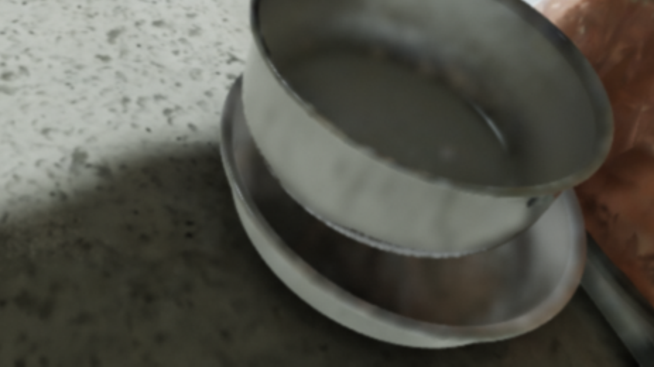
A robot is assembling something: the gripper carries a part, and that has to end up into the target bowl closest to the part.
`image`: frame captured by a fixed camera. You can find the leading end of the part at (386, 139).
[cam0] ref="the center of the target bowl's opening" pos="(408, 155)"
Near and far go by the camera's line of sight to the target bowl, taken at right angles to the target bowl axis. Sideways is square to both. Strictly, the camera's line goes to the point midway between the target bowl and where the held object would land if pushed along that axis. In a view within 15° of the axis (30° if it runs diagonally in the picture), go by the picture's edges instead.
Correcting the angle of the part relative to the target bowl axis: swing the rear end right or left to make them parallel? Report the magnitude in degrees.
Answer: 0.8° right
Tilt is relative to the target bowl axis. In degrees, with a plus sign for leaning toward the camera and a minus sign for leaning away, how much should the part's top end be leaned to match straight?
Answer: -1.5°
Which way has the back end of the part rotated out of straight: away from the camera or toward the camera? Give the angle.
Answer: Toward the camera, 1.5°
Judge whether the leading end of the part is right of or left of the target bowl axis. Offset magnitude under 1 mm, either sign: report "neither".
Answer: left
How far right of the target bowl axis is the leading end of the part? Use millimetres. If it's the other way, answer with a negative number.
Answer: -9
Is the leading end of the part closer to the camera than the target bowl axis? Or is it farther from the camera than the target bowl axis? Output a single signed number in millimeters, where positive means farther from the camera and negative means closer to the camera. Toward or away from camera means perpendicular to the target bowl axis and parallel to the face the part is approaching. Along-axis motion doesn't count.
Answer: -9
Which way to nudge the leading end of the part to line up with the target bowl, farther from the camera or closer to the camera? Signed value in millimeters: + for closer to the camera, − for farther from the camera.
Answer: -9
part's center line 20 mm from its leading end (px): (407, 96)
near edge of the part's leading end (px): (332, 231)
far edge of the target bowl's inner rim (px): (452, 71)
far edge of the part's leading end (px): (424, 73)
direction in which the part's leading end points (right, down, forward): [-0.27, 0.75, 0.61]
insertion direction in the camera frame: [-0.29, 0.75, 0.59]
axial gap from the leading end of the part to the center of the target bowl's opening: 8 mm
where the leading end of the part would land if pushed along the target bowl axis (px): (377, 156)
